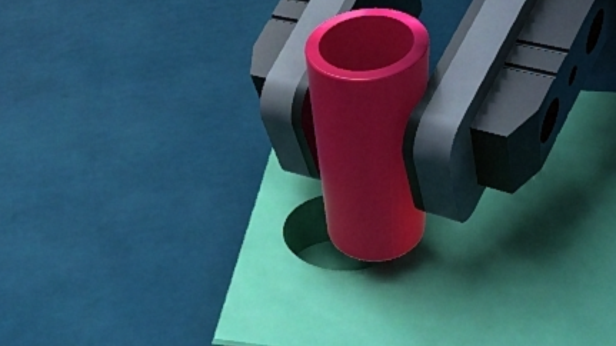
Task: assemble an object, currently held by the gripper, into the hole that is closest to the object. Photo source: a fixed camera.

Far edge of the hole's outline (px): [345, 192]

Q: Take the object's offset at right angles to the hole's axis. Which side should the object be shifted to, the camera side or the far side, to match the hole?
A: The far side, 4.9 mm.
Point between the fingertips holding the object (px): [381, 124]
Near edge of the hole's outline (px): [341, 270]
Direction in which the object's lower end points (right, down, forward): [0.23, 0.69, 0.69]
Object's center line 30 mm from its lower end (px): [367, 75]
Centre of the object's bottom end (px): [375, 230]
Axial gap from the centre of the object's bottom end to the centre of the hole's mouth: 4.4 mm
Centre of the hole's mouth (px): [343, 230]
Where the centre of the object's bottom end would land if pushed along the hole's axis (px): [375, 251]

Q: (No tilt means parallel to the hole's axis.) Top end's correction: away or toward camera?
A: away

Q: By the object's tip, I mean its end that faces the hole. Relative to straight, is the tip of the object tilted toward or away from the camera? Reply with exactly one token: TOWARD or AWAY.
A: AWAY
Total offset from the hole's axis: 7.0 mm
